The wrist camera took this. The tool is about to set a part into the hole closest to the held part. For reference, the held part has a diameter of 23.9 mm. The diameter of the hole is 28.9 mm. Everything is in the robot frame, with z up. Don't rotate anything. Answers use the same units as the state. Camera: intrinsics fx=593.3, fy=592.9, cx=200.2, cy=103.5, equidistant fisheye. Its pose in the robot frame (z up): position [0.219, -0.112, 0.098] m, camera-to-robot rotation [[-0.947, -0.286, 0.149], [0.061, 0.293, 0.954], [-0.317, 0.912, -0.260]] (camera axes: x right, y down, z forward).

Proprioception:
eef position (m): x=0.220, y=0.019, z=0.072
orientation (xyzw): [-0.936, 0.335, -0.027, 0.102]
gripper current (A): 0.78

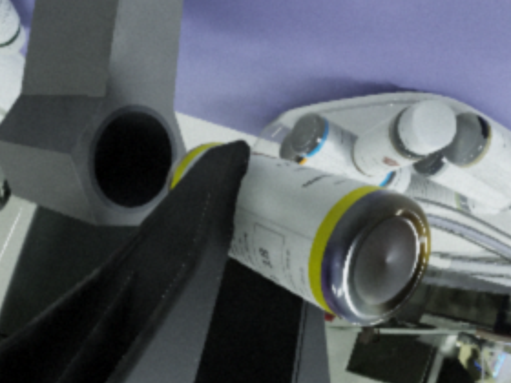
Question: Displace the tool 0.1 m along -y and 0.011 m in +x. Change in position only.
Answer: x=0.011, y=-0.100, z=0.000

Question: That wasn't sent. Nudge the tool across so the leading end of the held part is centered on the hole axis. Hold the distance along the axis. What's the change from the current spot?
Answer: x=0.000, y=0.000, z=-0.003

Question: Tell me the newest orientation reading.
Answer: [-0.936, 0.335, -0.027, 0.102]
